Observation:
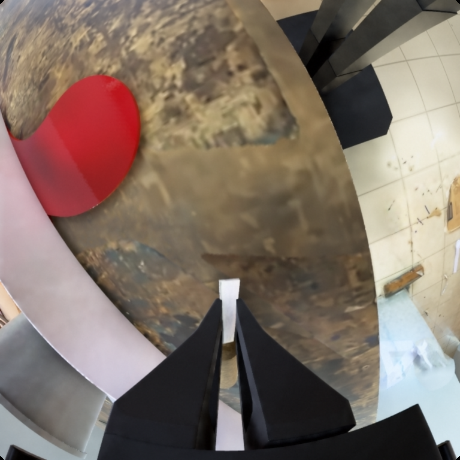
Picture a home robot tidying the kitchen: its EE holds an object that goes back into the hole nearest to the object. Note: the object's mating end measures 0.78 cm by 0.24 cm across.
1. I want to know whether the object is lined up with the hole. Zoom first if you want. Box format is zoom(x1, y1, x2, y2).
zoom(190, 270, 290, 370)
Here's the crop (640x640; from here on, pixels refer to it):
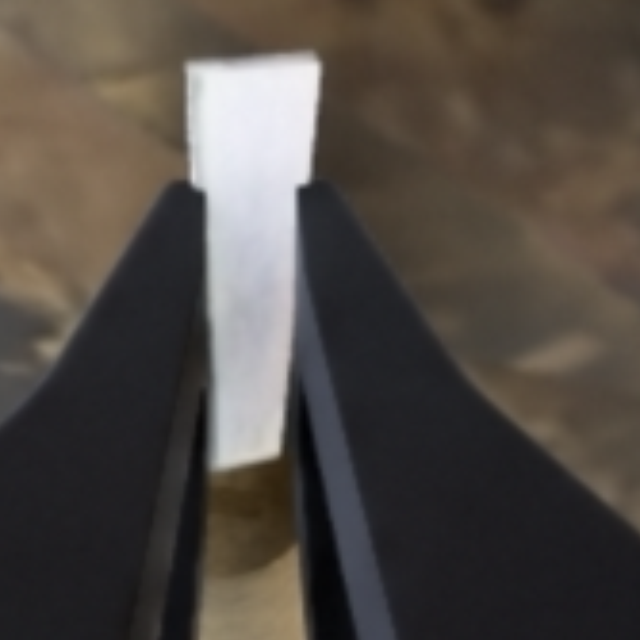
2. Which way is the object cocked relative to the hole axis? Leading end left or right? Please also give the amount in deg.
left, 1.1°
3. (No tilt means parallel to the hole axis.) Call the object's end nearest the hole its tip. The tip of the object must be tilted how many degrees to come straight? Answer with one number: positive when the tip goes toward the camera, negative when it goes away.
-11.5°
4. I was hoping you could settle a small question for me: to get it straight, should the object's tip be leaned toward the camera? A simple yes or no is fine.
No
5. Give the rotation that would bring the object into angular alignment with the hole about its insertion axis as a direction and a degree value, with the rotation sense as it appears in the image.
clockwise 17.5 deg
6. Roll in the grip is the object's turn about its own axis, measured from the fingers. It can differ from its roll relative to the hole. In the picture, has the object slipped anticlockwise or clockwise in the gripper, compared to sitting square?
anticlockwise
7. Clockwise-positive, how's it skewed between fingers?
-8.0°
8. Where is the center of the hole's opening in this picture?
(214, 499)
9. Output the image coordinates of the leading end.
(241, 461)
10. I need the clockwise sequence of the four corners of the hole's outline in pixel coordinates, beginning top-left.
(168, 479), (266, 492), (260, 520), (161, 506)
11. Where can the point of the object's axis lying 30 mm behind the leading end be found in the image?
(248, 154)
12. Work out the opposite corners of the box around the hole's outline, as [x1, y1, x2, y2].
[161, 479, 266, 520]
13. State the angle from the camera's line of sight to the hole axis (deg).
36.3°
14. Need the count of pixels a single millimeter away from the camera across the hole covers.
9.0
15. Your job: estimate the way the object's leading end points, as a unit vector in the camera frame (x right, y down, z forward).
[-0.02, 0.98, 0.20]
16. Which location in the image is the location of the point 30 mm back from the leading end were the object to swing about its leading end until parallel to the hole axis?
(242, 201)
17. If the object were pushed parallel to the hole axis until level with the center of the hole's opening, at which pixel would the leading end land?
(241, 498)
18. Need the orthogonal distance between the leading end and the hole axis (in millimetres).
2.3 mm
